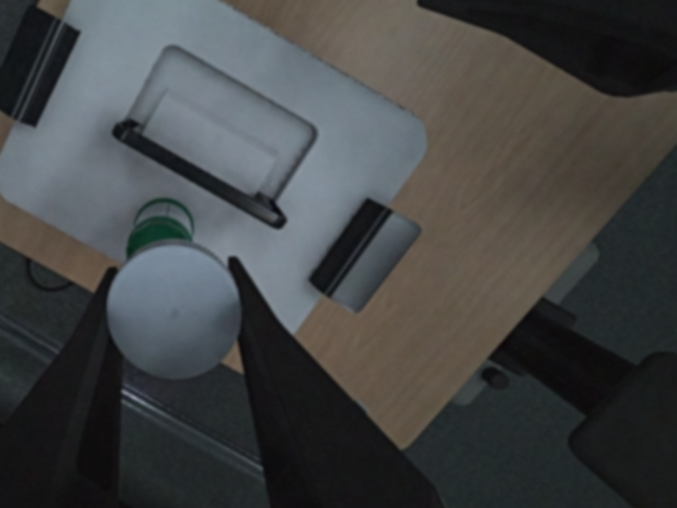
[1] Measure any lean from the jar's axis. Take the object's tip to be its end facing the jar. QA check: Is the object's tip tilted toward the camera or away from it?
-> The tip is tilted 9.9° away from the camera.
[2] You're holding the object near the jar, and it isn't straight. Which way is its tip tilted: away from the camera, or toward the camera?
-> away
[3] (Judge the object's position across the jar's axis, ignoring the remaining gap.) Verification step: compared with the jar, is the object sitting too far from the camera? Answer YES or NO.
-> NO
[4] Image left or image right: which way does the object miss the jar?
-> Image right
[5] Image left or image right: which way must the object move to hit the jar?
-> Image left
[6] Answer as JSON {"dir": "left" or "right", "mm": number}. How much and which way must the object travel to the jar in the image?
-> {"dir": "left", "mm": 8.0}
